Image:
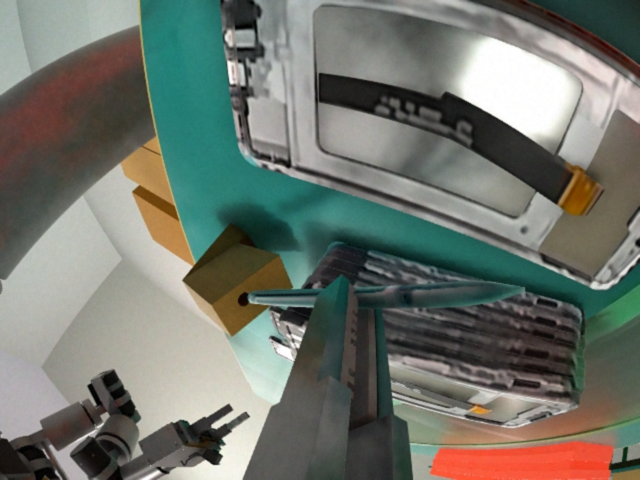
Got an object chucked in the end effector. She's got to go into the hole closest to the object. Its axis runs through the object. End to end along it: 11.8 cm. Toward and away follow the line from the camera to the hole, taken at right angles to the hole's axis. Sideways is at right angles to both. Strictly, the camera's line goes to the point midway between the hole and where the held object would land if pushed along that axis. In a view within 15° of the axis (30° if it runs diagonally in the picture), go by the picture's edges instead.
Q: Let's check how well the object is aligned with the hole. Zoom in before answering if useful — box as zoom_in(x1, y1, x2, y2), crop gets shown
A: zoom_in(210, 250, 310, 350)
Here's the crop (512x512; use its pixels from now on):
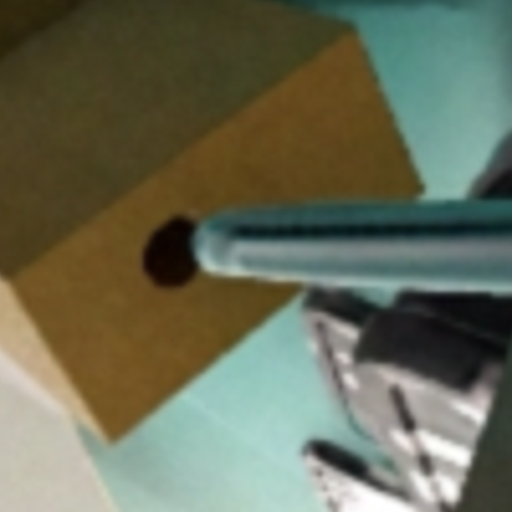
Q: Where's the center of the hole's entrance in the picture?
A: [177, 249]
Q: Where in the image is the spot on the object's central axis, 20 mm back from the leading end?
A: [327, 241]
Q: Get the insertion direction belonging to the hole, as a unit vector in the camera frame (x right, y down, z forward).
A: [-0.70, -0.12, 0.71]
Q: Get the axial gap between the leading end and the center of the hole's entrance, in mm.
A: 10
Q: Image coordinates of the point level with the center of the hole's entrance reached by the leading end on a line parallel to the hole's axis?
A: [164, 210]
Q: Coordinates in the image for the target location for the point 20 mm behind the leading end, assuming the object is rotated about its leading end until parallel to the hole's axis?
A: [331, 301]
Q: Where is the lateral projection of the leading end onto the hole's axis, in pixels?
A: [227, 278]
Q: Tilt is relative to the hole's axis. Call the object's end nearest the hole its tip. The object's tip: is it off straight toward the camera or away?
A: Away, by 8.8°.
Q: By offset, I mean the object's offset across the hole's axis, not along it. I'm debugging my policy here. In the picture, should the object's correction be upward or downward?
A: Downward
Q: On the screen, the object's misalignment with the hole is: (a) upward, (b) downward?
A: (a) upward
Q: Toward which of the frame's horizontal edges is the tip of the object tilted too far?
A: Toward the bottom edge
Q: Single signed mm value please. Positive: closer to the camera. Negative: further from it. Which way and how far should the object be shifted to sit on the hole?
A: -4
